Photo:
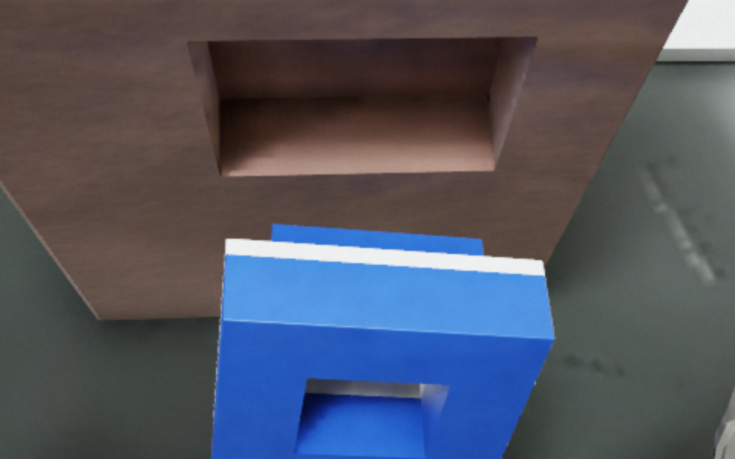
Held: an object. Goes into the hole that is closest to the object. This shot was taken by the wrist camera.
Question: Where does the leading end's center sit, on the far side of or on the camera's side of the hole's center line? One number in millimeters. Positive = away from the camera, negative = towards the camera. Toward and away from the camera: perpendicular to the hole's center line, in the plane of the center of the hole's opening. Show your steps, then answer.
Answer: Leading end at (364, 295), hole at (361, 114)
Gap along the axis ≈ 22.0 mm
Pushed straight in, it lands at (358, 164)
Its miss has a component of 49.7 px away from the camera
Scale that way ≈ 2.67 px/mm
Offset = 49.7 / 2.67 = 18.6 mm
Answer: 18.6
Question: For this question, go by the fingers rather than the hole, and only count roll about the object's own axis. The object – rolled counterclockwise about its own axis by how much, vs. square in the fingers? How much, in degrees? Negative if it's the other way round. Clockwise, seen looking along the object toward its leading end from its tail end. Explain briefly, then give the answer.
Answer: Across its leading end, its midline runs from (264, 289) to (461, 301)
Square in the fingers, that would run from (264, 299) to (463, 292)
So it's rolled about 9° clockwise
Answer: -9
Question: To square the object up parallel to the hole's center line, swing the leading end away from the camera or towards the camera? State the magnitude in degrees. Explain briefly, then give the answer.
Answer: If it were straight, the object would be seen about 74° from end-on
It's seen about 52° from end-on
Its tail end leans 74 - 52 = 22° towards the camera, so its leading end points away from the camera
Answer: Towards, 22°
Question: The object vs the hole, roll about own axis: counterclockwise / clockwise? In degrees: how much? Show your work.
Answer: Across its leading end, its midline runs from (264, 289) to (461, 301)
Matched to the hole, that would run from (264, 297) to (463, 293)
So it's rolled about 7° clockwise
Answer: Clockwise, 7°
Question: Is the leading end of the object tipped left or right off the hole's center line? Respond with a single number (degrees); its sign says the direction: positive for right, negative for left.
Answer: 0
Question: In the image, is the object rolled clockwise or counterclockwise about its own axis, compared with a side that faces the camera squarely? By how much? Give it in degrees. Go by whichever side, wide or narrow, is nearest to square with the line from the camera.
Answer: Clockwise, 9°
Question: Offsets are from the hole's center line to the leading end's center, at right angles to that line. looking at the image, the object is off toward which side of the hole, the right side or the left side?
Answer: the left side
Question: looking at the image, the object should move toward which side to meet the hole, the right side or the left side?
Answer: the right side
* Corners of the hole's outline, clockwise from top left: (186, 41), (538, 36), (494, 170), (220, 176)
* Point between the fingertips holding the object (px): (369, 406)
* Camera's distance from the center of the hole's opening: 17.7 cm
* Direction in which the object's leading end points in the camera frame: [-0.06, -0.80, 0.60]
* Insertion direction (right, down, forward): [-0.05, -0.96, 0.26]
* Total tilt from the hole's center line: 22°
